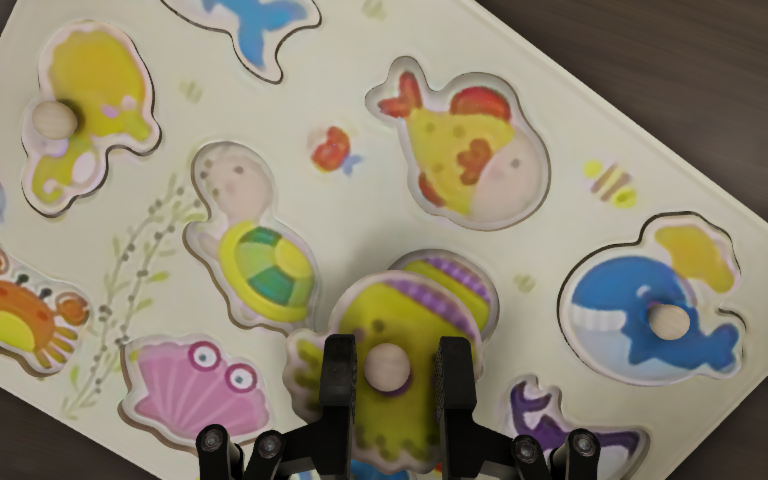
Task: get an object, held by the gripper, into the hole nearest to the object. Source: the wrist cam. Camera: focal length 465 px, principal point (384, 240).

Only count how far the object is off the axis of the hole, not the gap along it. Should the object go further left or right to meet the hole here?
right

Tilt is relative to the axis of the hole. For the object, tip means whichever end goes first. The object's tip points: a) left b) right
a

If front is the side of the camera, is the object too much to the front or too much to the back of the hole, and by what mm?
Too much to the front, 3.9 mm.

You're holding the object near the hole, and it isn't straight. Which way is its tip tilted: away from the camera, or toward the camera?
away

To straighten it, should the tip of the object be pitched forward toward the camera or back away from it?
The tip should be pitched forward toward the camera.

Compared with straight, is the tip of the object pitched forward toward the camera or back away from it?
The tip is pitched back away from the camera.
